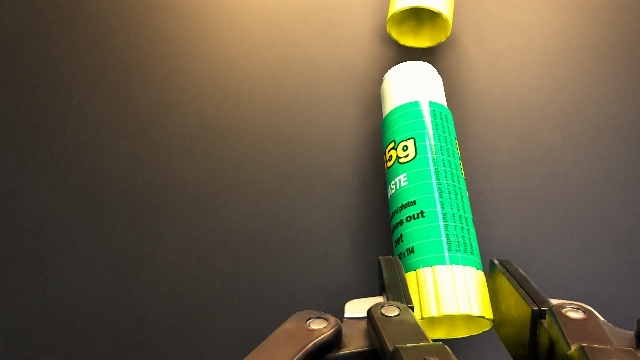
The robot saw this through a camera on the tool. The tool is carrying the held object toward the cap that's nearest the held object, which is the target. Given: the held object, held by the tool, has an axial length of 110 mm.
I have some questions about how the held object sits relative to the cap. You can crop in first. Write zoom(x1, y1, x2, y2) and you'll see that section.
zoom(220, 0, 570, 350)
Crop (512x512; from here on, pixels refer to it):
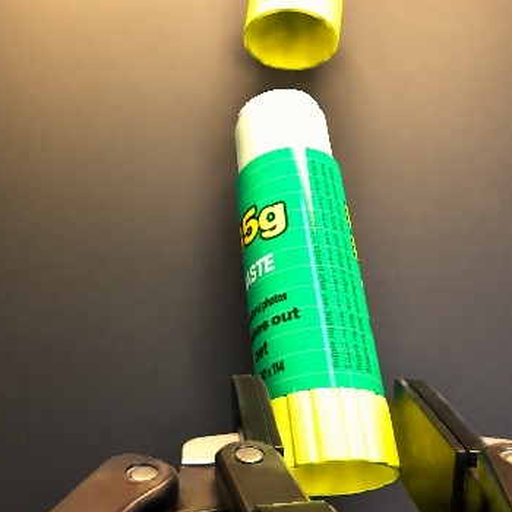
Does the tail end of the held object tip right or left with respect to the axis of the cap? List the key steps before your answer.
Leading end at [277, 117]
50 mm back along its center line: [298, 255]
If it were straight, that would be at [255, 267]
The difference has a component of 39.6 px right
At about 3.69 px/mm, that's 39.6 / 3.69 = 10.7 mm
Its tail end leans asin(10.7 / 50) = 12° that way, so its leading end points left
Answer: right
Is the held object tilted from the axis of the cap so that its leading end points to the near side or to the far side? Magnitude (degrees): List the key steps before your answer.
If it were straight, the held object would be seen about 57° from end-on
It's seen about 48° from end-on
Its tail end leans 57 - 48 = 9° to the near side, so its leading end points to the far side
Answer: 9° to the far side
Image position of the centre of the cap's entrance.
[290, 41]
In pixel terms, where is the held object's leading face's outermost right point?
[318, 115]
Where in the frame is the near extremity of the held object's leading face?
[280, 87]
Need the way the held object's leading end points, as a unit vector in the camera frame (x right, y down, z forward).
[-0.01, -0.85, 0.53]
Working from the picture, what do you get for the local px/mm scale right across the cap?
3.2
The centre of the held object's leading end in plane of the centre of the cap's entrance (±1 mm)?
no
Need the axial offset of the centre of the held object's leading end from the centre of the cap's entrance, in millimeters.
29.4
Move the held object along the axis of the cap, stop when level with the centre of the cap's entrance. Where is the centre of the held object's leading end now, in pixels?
[289, 39]
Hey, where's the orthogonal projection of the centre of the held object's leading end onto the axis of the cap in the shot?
[278, 119]
